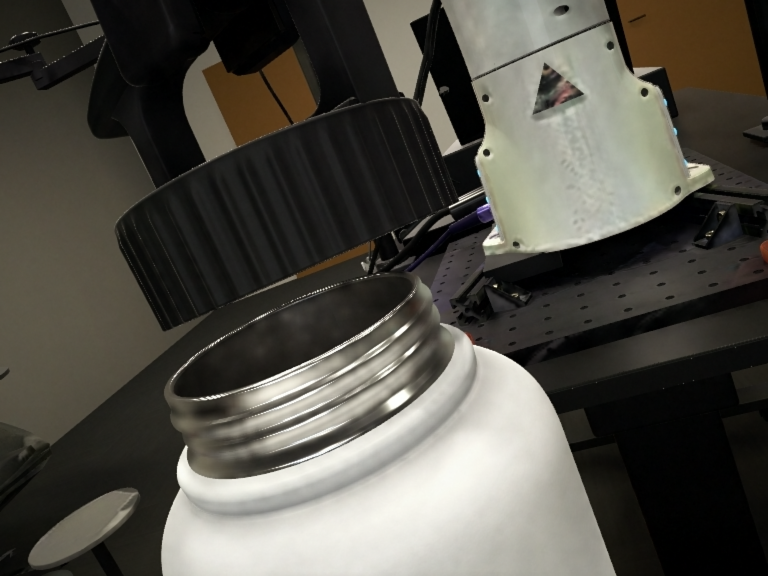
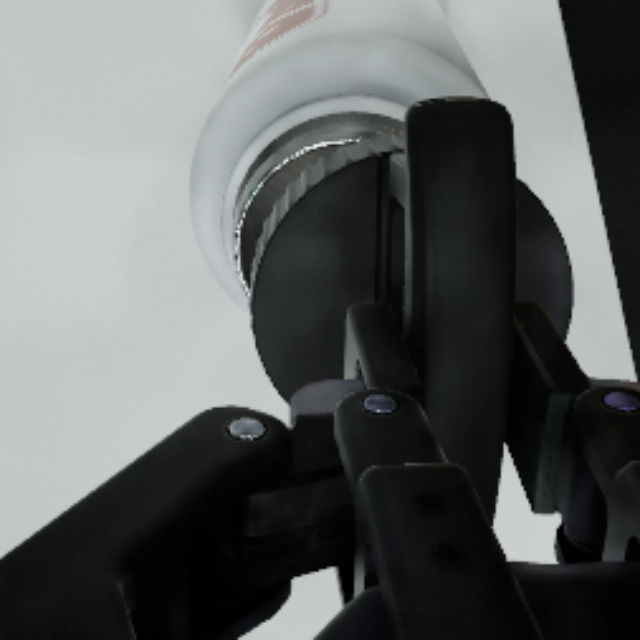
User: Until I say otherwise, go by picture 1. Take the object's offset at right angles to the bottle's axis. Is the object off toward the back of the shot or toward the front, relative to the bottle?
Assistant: Toward the back
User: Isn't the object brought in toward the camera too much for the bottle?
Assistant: No
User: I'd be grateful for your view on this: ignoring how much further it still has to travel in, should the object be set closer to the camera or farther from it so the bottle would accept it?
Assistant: closer
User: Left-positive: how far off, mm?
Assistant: -9.7 mm
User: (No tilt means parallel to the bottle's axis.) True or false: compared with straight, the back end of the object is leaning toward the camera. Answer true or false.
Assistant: false
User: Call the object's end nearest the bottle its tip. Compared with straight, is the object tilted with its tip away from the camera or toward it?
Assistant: It's tilted with its tip toward the camera.
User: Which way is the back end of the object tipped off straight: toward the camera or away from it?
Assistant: The back end is tipped away from the camera.
